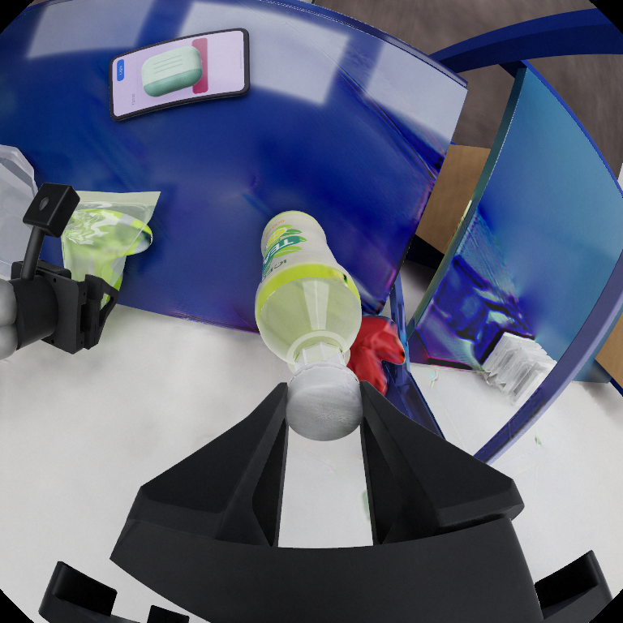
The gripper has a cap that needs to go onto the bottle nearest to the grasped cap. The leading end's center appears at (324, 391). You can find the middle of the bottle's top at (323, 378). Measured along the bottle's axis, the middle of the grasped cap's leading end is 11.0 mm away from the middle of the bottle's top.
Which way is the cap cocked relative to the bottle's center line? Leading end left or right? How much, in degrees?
8° right
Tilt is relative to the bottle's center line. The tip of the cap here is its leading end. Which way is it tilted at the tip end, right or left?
right
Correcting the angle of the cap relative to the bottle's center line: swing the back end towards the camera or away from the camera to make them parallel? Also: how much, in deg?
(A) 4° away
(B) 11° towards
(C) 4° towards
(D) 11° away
D
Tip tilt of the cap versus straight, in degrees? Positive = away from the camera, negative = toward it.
+11°
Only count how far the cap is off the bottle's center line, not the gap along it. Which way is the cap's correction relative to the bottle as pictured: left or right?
Right
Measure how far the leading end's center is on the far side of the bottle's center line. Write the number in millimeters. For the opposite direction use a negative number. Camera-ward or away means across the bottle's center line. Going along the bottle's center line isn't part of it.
-3.6
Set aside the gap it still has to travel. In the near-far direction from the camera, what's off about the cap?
It's too near the camera.
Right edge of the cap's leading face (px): (360, 385)
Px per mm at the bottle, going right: 2.2
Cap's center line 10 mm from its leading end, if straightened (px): (328, 409)
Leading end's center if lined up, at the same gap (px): (328, 395)
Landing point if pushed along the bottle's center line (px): (319, 373)
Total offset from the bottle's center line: 3.8 mm
